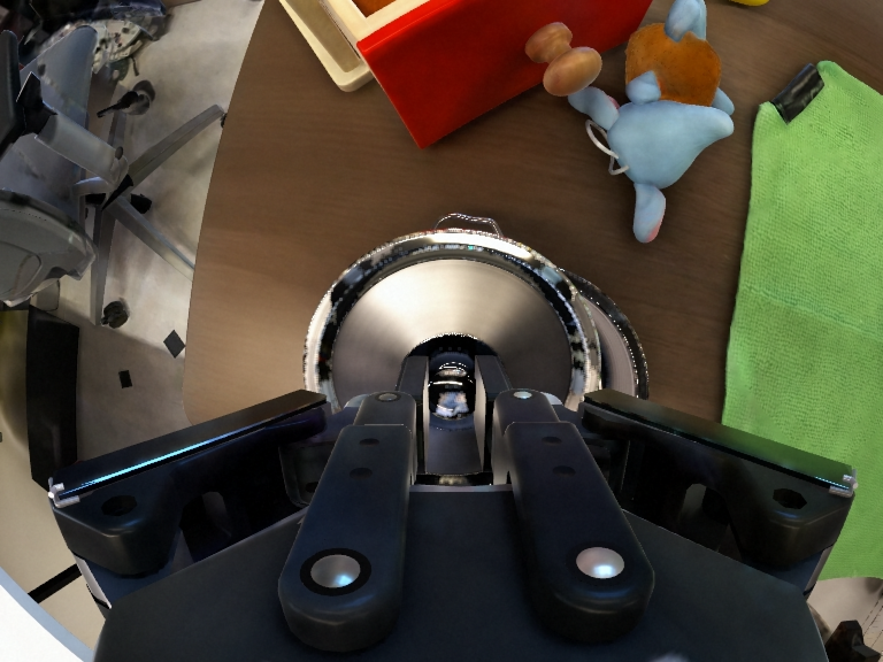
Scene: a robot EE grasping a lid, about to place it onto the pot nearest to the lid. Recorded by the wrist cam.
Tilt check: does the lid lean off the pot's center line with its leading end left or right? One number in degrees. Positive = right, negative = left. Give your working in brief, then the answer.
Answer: Leading end at (452, 379)
10 mm back along its center line: (452, 394)
If it were straight, that would be at (448, 385)
The difference has a component of 3.7 px right
At about 3.24 px/mm, that's 3.7 / 3.24 = 1.1 mm
Its tail end leans asin(1.1 / 10) = 6° that way, so its leading end points left
So: -6
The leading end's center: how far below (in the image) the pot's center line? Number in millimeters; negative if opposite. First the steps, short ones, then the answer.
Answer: Leading end at (452, 379), pot at (517, 400)
Gap along the axis ≈ 15.2 mm
Pushed straight on, it lands at (456, 371)
Its miss has a component of 27.9 px up in the image
Scale that way ≈ 2.71 px/mm
Offset = 27.9 / 2.71 = 10.3 mm
So: -10.3
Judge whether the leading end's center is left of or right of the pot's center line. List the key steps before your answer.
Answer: Leading end at (452, 379), pot at (517, 400)
Gap along the axis ≈ 15.2 mm
Pushed straight on, it lands at (456, 371)
Its miss has a component of 61.7 px left
Scale that way ≈ 2.76 px/mm
Offset = 61.7 / 2.76 = 22.4 mm
So: Left
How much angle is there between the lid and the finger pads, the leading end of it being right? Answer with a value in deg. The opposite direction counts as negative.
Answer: 0
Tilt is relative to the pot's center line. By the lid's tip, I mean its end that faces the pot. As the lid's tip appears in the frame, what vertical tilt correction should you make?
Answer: Tip tilted down
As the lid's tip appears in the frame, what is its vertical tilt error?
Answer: Tip tilted up
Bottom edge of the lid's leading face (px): (451, 479)
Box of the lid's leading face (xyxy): [325, 251, 578, 478]
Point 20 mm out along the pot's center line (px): (520, 414)
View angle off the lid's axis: 27°
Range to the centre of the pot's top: 16.2 cm
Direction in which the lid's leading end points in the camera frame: [0.01, -0.35, 0.94]
